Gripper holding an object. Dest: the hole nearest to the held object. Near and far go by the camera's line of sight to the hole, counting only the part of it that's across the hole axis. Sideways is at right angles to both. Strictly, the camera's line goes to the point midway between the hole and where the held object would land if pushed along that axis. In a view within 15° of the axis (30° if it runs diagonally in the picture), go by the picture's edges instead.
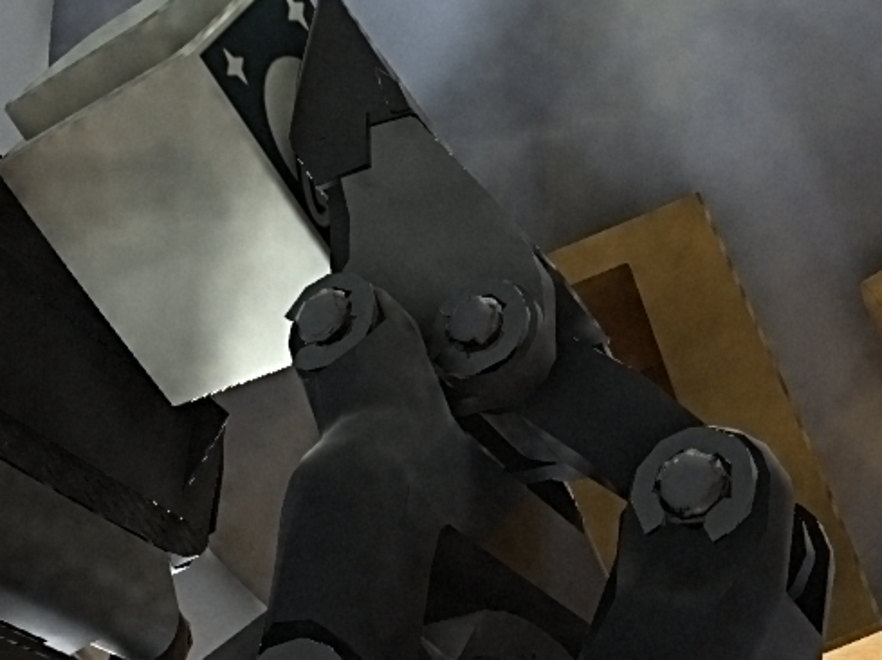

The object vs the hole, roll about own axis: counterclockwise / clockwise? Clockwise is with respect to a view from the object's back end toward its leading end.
clockwise
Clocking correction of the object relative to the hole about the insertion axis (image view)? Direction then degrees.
CCW 12 deg
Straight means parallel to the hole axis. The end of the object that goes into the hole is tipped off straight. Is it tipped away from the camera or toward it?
toward
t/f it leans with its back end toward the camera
false
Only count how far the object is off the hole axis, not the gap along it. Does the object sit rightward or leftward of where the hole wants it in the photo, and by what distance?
Leftward, 19.7 mm
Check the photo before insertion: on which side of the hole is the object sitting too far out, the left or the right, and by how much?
The left, 19.7 mm
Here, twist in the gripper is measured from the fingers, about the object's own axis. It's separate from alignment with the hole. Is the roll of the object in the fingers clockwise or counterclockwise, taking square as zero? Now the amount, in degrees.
10 deg clockwise
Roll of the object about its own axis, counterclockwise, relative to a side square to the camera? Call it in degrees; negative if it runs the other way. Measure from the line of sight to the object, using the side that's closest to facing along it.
-34
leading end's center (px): (309, 299)
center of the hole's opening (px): (545, 385)
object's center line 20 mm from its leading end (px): (219, 170)
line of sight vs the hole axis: 41 deg
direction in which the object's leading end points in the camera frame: [0.52, 0.81, 0.26]
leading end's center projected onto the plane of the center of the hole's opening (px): (414, 440)
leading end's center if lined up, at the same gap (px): (458, 233)
